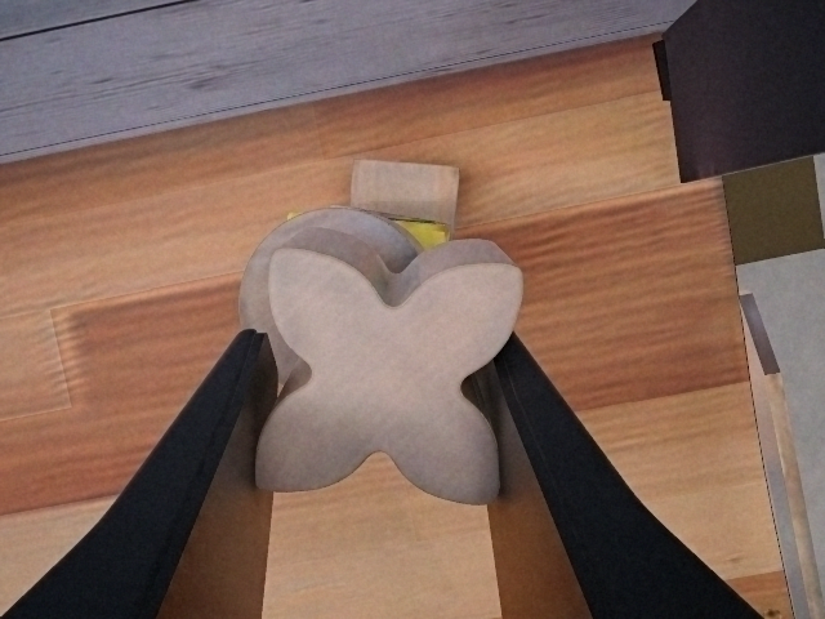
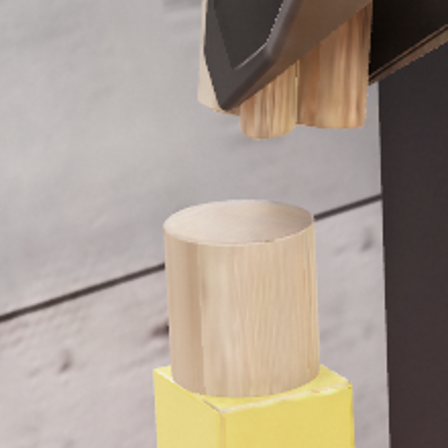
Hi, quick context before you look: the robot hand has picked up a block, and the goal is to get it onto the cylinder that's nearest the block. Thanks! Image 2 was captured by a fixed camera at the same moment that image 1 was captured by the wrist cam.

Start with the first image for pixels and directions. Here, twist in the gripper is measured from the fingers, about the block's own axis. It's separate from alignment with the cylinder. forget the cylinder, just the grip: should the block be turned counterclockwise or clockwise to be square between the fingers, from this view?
counterclockwise
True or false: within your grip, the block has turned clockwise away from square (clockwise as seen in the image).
True
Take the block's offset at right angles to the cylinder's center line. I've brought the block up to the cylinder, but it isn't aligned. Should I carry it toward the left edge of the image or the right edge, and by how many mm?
The left edge, 9 mm
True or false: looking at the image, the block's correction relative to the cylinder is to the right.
False
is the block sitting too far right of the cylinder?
yes
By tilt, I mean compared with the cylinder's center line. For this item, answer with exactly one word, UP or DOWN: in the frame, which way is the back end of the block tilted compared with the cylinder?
DOWN
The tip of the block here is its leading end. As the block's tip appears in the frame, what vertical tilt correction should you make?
Tip tilted down
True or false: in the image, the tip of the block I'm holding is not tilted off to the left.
False
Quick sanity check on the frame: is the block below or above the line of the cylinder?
Below
